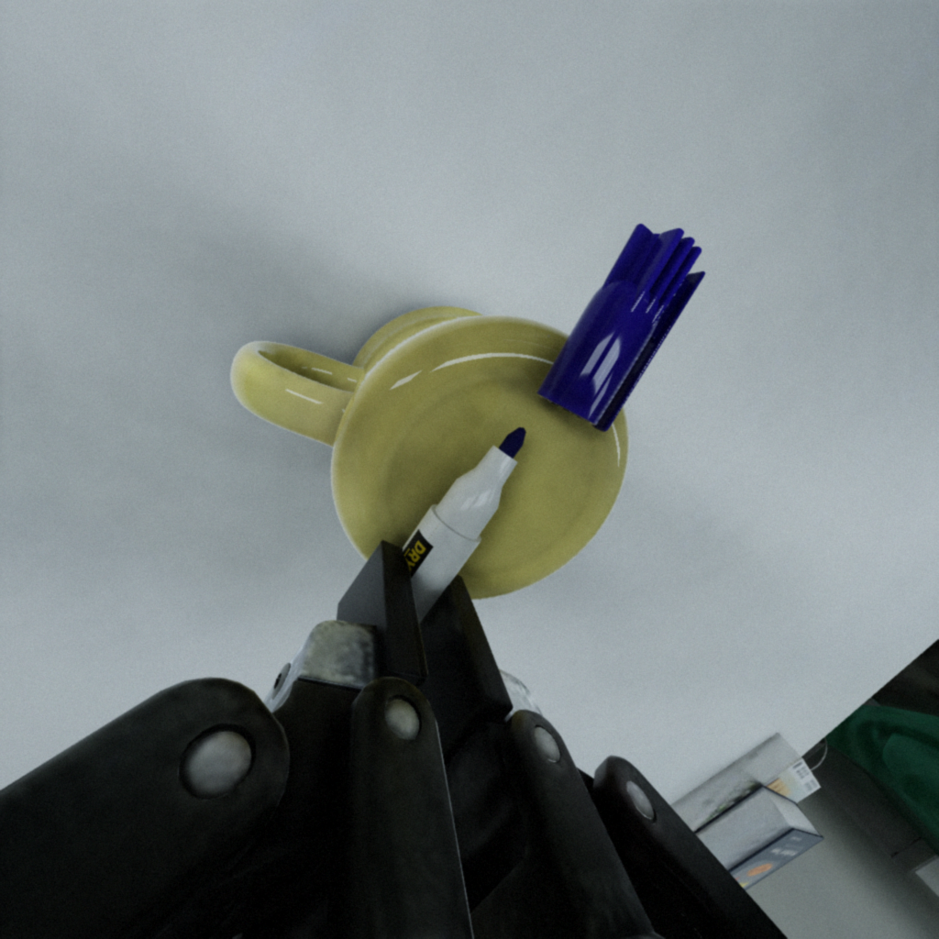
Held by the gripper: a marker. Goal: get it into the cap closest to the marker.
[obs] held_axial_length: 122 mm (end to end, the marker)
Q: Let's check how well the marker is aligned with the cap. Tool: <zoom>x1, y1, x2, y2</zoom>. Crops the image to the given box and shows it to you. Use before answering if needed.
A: <zoom>450, 330, 620, 500</zoom>
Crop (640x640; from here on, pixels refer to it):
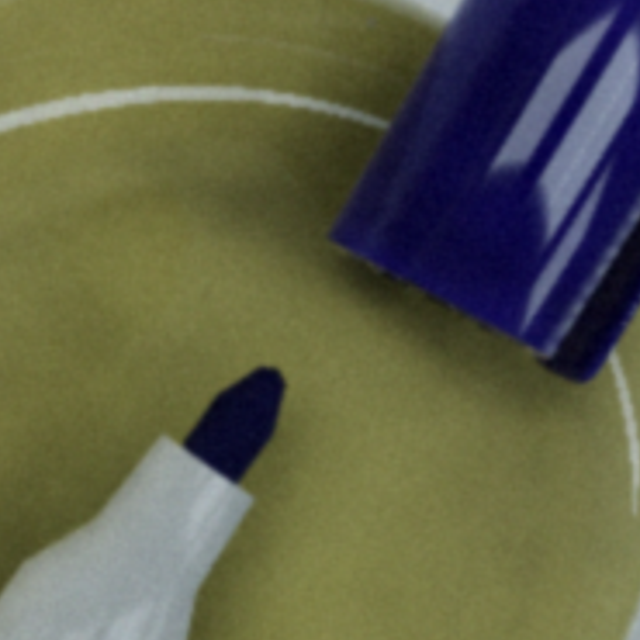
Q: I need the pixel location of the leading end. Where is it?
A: [277, 368]
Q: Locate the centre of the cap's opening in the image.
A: [434, 299]
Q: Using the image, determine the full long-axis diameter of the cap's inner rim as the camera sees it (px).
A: 214 px
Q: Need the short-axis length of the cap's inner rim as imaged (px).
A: 4 px
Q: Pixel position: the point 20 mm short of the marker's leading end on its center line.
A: [97, 622]
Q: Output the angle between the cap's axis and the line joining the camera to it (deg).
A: 89 degrees
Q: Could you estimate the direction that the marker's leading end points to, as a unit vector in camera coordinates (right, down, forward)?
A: [0.57, -0.81, -0.12]
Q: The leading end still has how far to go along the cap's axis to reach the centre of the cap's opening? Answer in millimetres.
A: 8 mm
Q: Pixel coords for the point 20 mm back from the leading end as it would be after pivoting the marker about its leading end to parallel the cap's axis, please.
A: [129, 628]
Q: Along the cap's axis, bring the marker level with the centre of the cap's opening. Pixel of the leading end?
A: [344, 251]
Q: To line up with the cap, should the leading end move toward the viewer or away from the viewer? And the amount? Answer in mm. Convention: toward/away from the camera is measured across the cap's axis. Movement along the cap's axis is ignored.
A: Hard to tell from this view: probably between 2 mm toward and 21 mm away. I'd look again from closer, or from another side.
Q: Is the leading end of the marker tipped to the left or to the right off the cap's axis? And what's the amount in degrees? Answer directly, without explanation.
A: right, 5 degrees
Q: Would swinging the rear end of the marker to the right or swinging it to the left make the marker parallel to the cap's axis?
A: right
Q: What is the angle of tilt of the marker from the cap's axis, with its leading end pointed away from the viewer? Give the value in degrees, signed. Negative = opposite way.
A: 10
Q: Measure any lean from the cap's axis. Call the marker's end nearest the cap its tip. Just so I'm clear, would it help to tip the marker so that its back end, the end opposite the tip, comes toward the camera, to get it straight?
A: No
